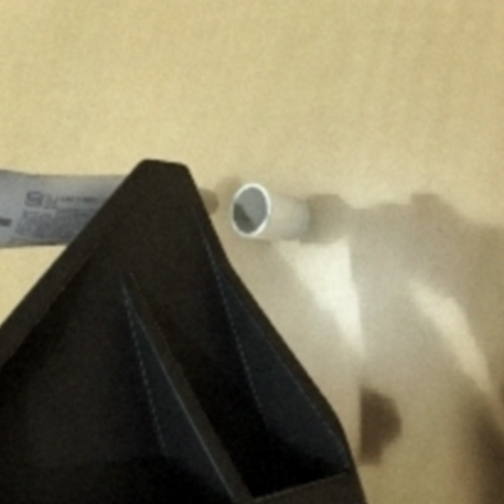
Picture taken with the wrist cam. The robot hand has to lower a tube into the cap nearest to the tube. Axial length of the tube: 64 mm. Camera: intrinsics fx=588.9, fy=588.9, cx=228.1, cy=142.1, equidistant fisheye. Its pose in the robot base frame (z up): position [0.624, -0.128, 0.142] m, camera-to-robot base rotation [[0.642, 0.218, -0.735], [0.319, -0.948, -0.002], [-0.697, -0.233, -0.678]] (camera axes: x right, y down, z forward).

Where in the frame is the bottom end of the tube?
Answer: (210,202)

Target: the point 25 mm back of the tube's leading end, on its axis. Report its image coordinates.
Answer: (133,207)

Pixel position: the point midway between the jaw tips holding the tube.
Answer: (140,188)

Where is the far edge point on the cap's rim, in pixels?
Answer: (233,206)

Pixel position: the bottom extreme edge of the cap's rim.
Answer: (244,232)

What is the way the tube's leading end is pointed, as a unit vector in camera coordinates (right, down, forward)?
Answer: [0.69, 0.02, 0.72]

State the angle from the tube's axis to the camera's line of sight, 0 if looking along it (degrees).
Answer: 46

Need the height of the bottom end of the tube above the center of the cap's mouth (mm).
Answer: 14.4

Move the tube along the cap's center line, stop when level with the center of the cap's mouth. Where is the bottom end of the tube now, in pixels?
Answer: (248,210)

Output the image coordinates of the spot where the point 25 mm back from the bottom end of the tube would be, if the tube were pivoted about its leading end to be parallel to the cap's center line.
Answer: (133,184)

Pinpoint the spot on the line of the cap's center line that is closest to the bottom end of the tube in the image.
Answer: (212,201)

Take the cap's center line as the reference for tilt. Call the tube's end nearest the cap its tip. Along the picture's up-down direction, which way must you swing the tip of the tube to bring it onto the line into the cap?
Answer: Downward

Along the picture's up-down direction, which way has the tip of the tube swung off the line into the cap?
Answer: Upward

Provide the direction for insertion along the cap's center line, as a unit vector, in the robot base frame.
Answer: [0.00, 0.00, -1.00]

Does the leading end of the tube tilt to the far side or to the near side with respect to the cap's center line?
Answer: Far side

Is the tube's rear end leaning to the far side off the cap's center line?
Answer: No

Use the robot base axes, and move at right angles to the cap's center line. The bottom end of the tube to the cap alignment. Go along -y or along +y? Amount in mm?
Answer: 0.3 mm +y

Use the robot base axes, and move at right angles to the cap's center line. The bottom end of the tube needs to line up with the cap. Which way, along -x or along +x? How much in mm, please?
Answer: 0.3 mm +x

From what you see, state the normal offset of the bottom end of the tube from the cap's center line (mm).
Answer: 0.5
